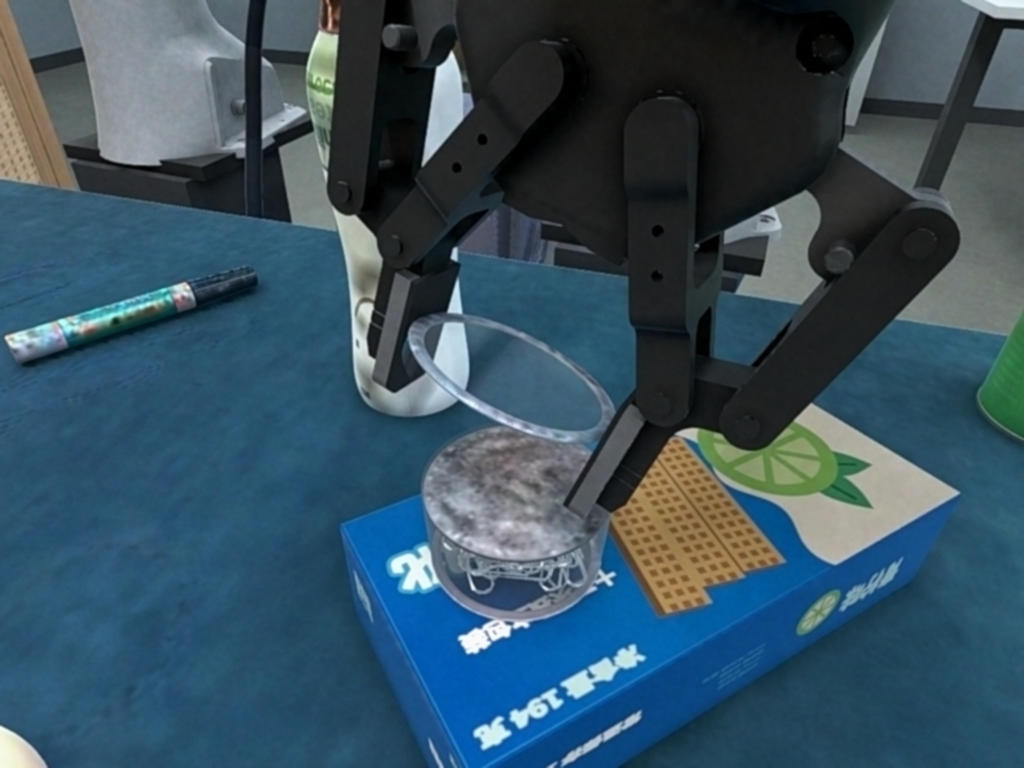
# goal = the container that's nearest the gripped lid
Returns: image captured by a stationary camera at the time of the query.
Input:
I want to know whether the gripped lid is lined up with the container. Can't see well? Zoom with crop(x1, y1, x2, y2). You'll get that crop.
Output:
crop(350, 230, 780, 660)
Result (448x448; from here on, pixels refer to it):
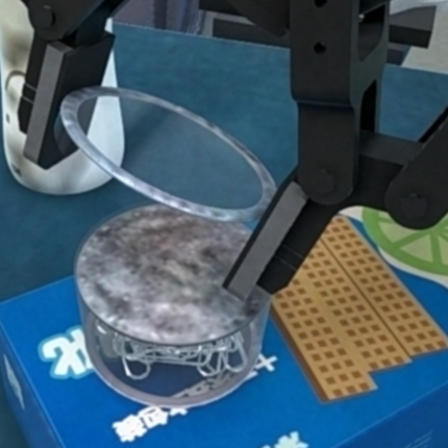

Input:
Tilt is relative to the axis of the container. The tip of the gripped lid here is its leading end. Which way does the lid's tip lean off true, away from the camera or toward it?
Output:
Toward

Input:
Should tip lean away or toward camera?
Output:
away

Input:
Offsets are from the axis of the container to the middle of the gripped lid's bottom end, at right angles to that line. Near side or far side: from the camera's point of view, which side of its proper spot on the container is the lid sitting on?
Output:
Far side

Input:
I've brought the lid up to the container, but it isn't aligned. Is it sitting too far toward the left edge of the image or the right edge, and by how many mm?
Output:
The left edge, 4 mm

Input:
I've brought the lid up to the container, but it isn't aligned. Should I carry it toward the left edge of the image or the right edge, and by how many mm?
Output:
The right edge, 4 mm

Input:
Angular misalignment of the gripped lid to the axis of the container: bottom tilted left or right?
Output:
left

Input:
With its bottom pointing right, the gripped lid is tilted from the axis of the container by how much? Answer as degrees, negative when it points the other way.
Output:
-23

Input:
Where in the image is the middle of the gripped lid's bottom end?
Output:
(163, 165)

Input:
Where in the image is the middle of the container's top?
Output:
(175, 265)

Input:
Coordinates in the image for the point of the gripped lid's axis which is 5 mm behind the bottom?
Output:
(171, 149)

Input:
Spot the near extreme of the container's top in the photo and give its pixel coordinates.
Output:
(173, 347)

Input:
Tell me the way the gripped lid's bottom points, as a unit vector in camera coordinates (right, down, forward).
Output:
[-0.41, 0.82, 0.40]

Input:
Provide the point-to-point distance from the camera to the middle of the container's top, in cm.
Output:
20.7 cm

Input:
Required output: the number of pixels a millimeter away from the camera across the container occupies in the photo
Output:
2.4

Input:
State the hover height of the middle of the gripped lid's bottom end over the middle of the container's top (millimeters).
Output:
35 mm

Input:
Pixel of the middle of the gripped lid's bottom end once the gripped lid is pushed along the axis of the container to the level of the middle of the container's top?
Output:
(161, 263)

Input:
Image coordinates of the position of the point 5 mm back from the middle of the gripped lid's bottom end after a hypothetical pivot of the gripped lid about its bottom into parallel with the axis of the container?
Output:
(164, 150)
